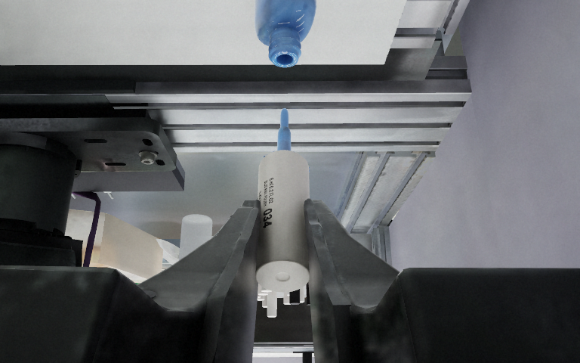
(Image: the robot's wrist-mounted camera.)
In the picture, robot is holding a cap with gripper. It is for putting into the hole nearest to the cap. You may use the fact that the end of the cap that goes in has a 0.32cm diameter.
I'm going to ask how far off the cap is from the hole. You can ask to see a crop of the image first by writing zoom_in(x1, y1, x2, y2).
zoom_in(180, 30, 350, 200)
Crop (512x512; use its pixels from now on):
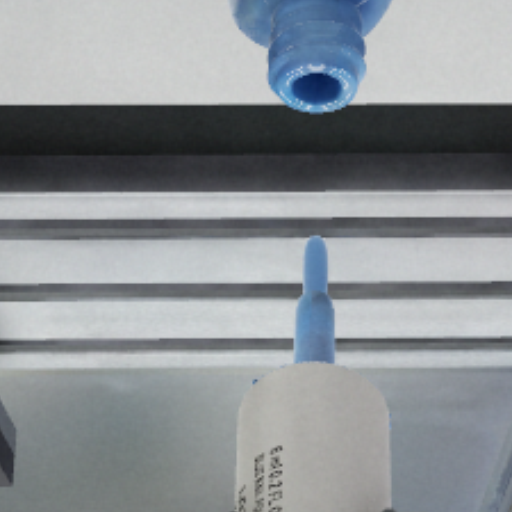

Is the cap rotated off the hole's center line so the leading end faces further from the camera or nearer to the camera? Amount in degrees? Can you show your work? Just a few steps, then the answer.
If it were straight, the cap would be seen about 60° from end-on
It's seen about 35° from end-on
Its rear end leans 60 - 35 = 25° nearer to the camera, so its leading end points further from the camera
Final answer: Further, 25 deg

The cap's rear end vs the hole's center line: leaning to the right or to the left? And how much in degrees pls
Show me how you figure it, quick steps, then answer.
Leading end at [315, 239]
30 mm back along its center line: [314, 394]
If it were straight, that would be at [315, 459]
The difference has a component of 1.6 px to the left
At about 8.63 px/mm, that's 1.6 / 8.63 = 0.2 mm
Its rear end leans asin(0.2 / 30) = 0° that way
Final answer: 0 deg

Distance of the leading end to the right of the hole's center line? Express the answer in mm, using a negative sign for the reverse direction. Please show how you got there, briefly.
Leading end at [315, 239], hole at [316, 89]
Gap along the axis ≈ 18.5 mm
Pushed straight in, it lands at [315, 116]
Its miss has a component of 0.8 px to the left
Scale that way ≈ 7.7 px/mm
Offset = 0.8 / 7.7 = 0.1 mm
Final answer: -0.1

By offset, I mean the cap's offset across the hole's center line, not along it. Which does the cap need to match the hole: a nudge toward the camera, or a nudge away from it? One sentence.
It needs a nudge toward the camera.

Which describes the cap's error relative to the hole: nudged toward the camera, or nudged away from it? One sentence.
It's nudged away from the camera.
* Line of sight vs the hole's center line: 54 deg
